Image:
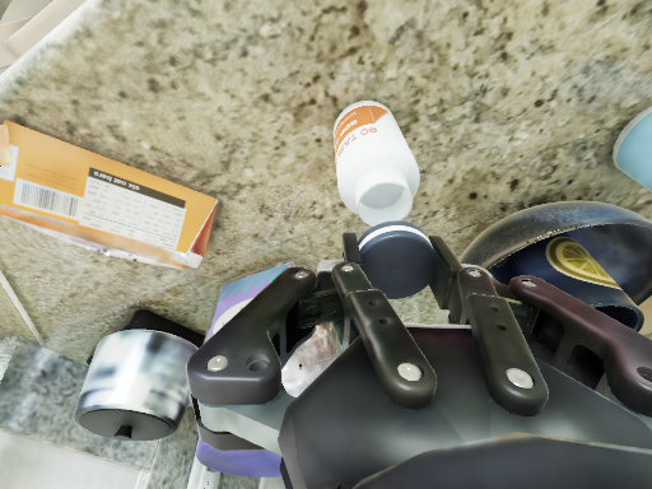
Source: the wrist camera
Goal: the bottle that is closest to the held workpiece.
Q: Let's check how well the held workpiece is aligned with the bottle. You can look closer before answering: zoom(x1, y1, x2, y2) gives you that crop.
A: zoom(290, 160, 460, 330)
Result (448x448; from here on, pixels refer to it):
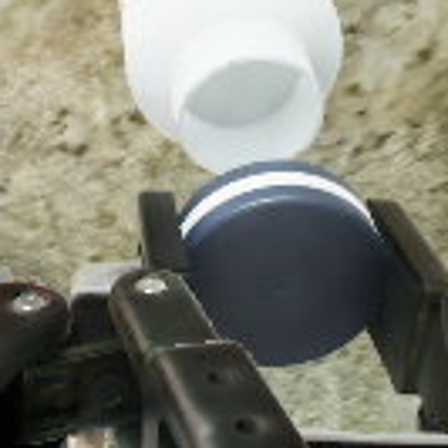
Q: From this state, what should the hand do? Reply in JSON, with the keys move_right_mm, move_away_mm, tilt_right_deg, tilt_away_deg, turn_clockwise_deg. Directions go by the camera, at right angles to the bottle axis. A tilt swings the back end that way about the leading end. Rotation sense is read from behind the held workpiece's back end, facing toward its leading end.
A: {"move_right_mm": 2.9, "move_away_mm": -10.2, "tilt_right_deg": 0, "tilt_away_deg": 10, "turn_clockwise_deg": 0}
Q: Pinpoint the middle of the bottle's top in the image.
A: (250, 119)
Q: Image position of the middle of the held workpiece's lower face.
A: (269, 246)
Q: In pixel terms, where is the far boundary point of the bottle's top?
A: (264, 173)
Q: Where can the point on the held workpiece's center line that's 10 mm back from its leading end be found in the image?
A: (277, 276)
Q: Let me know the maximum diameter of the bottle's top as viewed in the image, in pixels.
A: 148 px
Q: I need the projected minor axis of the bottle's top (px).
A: 116 px
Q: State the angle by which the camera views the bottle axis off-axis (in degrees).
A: 37°
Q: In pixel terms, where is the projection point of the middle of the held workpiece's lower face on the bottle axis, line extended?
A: (274, 206)
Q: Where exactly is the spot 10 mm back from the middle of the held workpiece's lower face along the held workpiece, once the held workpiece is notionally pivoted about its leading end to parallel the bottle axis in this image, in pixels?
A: (278, 282)
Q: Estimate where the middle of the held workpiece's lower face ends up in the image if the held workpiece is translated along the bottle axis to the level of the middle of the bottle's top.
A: (246, 158)
